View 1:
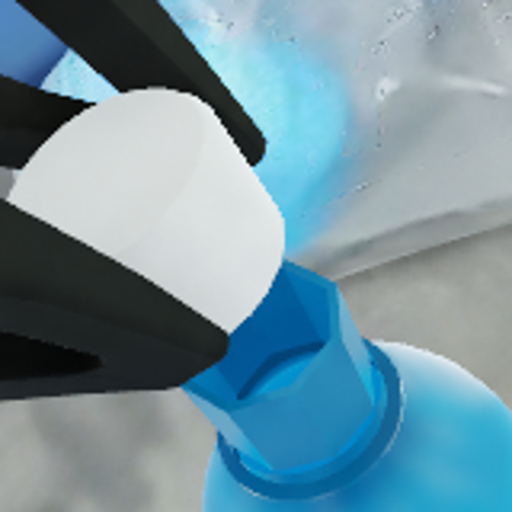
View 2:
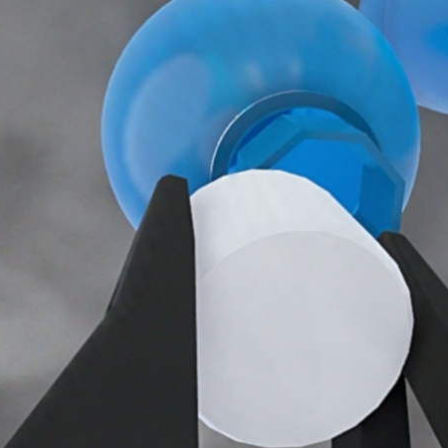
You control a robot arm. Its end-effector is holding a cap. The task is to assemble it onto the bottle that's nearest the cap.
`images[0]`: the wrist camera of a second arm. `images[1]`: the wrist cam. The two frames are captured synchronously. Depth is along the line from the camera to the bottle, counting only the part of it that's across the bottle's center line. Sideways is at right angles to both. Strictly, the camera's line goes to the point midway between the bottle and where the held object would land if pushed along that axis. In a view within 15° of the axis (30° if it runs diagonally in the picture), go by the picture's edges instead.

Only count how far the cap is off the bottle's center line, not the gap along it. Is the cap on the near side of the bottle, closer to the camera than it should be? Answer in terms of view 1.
No
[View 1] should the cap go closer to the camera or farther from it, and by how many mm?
closer to the camera, 13 mm
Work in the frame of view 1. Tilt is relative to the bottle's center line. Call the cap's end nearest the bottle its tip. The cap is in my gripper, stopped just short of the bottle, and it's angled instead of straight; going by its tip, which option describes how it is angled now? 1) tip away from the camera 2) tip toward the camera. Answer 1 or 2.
1
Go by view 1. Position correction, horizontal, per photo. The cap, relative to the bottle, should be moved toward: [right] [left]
Right
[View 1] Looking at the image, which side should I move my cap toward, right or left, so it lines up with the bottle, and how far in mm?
Right, 4 mm
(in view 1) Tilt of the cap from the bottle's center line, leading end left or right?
Right
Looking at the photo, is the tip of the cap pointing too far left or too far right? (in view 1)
It's pointing too far right.
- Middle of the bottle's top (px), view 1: [257, 332]
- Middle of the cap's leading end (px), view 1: [182, 268]
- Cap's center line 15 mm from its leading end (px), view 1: [131, 214]
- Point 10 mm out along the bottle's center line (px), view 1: [232, 293]
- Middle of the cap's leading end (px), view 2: [257, 271]
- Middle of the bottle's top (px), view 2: [325, 208]
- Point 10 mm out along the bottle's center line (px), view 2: [339, 223]
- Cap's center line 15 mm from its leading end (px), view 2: [279, 312]
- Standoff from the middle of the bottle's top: 0.006 m
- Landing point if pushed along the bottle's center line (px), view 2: [252, 259]
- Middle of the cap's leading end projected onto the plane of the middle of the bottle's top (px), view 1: [199, 292]
